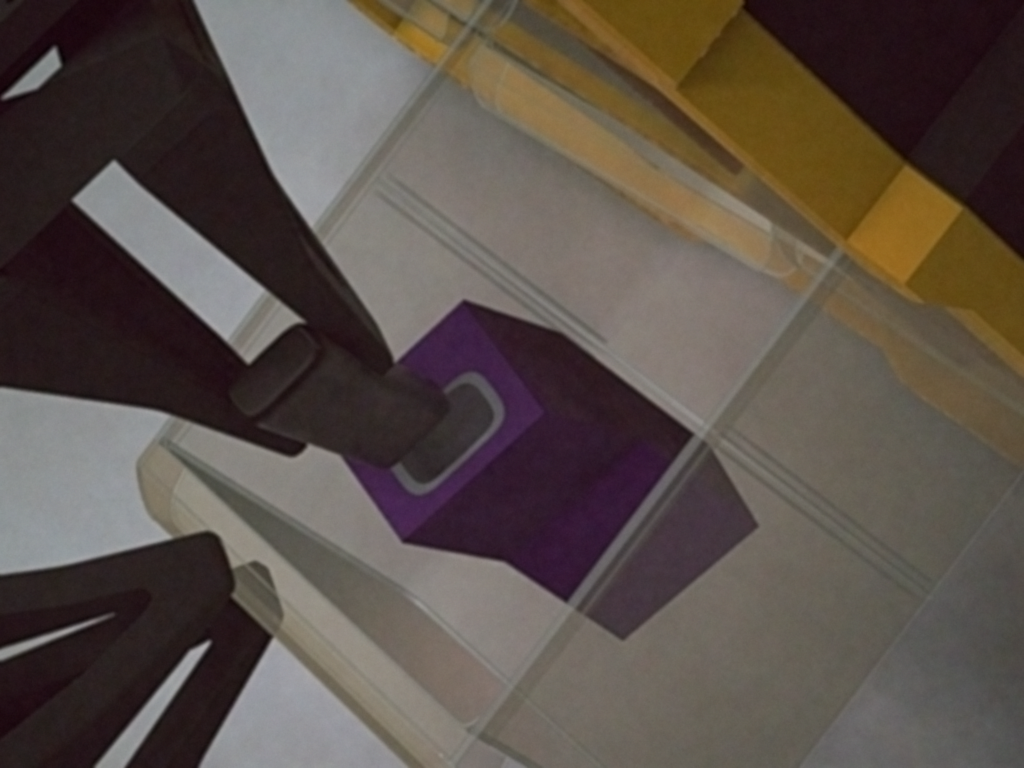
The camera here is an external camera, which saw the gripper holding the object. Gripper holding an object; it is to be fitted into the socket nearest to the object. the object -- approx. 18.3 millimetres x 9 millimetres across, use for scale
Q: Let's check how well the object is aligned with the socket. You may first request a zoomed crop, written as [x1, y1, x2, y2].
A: [160, 210, 570, 620]
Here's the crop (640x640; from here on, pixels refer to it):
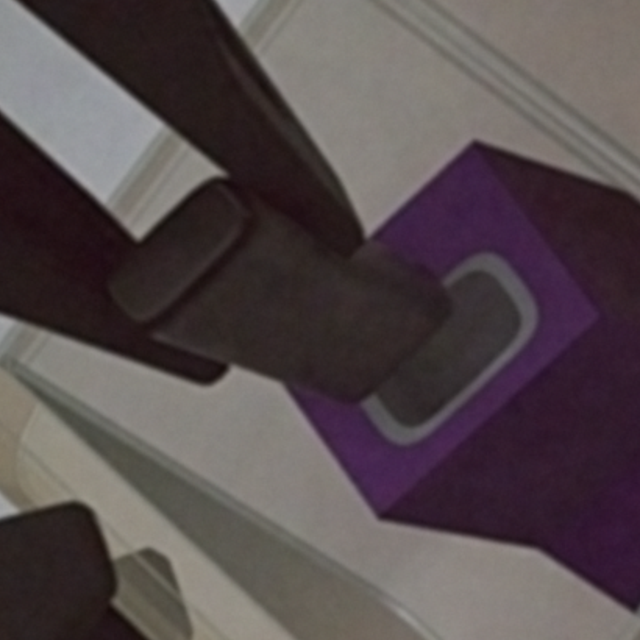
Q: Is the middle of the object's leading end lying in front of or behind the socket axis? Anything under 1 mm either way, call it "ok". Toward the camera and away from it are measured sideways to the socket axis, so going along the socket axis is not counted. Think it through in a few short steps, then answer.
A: Leading end at (388, 336), socket at (444, 348)
Gap along the axis ≈ 5.8 mm
Pushed straight in, it lands at (410, 342)
Its miss has a component of 34.7 px away from the viewer
Scale that way ≈ 7.84 px/mm
Offset = 34.7 / 7.84 = 4.4 mm
Answer: behind
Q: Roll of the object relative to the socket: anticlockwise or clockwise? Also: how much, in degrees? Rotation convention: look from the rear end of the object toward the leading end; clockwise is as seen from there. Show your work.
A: Across its leading end, its midline runs from (329, 390) to (446, 282)
Matched to the socket, that would run from (327, 388) to (448, 284)
So it's rolled about 2° anticlockwise
Answer: anticlockwise, 2 degrees
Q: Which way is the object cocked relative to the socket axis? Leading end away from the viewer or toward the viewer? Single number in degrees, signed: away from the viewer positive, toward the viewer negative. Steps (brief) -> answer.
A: Leading end at (388, 336)
50 mm back along its center line: (210, 264)
If it were straight, that would be at (173, 282)
The difference has a component of 30.3 px toward the viewer
At about 8.35 px/mm, that's 30.3 / 8.35 = 3.6 mm
Its rear end leans asin(3.6 / 50) = 4° that way, so its leading end points away from the viewer
Answer: +4
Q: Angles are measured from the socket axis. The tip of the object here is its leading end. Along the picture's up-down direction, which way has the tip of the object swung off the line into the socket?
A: Downward
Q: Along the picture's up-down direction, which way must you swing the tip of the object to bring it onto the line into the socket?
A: Upward
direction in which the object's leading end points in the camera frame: [0.34, 0.16, 0.93]
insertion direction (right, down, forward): [0.42, 0.12, 0.90]
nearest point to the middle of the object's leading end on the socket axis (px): (422, 343)
